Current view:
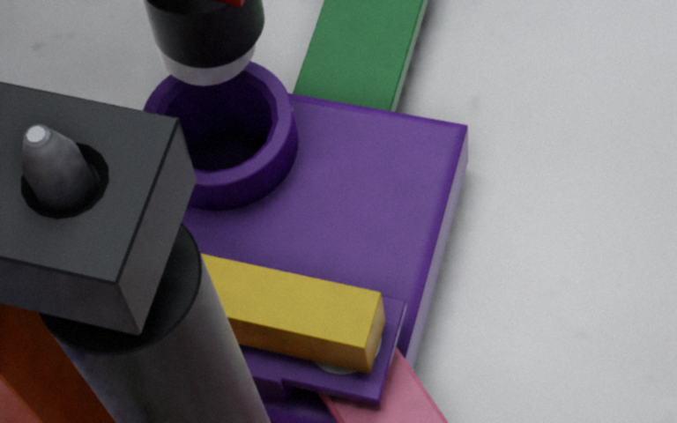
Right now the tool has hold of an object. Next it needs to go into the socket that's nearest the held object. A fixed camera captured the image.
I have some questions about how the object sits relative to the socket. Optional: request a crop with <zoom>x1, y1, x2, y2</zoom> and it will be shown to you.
<zoom>100, 0, 350, 250</zoom>
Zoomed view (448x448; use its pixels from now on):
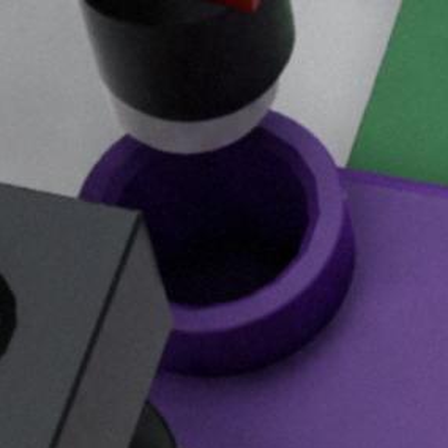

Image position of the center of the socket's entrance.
(207, 213)

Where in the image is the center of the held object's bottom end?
(195, 94)

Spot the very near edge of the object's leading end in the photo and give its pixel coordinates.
(215, 155)

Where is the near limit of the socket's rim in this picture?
(235, 301)

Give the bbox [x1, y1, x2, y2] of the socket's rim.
[101, 124, 313, 306]

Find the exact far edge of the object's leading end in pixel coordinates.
(176, 34)

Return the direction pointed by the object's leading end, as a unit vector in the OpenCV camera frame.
[0.07, 0.54, 0.84]

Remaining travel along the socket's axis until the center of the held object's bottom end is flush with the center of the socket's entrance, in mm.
8.7 mm

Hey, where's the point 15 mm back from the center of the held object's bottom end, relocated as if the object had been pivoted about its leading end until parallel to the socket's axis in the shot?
(172, 17)

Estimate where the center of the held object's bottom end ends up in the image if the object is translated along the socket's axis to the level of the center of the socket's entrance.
(208, 135)

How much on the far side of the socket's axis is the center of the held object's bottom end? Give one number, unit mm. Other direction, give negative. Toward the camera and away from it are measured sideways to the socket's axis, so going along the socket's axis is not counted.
+11.3

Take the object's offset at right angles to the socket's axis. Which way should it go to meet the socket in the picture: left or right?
Left

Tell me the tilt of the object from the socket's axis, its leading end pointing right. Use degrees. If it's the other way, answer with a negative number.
-3

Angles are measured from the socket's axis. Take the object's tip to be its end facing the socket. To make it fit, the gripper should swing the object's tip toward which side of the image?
Right

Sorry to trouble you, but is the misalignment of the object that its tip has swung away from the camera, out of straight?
No

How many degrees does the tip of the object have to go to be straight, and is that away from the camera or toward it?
3°, away from the camera
